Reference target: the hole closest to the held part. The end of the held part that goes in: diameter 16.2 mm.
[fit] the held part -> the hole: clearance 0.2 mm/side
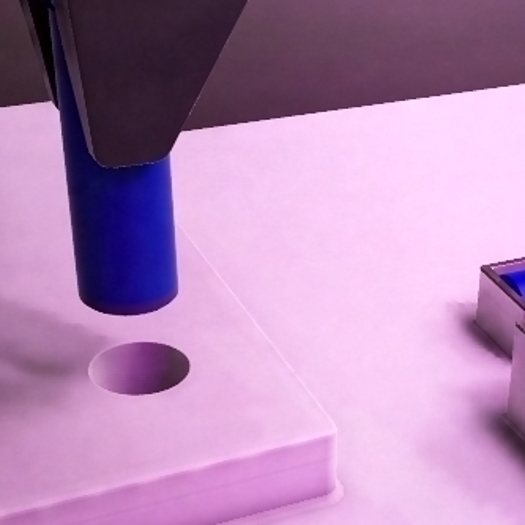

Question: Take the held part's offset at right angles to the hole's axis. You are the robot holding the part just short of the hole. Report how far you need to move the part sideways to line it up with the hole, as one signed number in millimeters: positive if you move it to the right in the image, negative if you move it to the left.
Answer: +0.9 mm
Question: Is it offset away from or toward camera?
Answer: Toward
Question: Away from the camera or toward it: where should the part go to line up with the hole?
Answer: Away from it
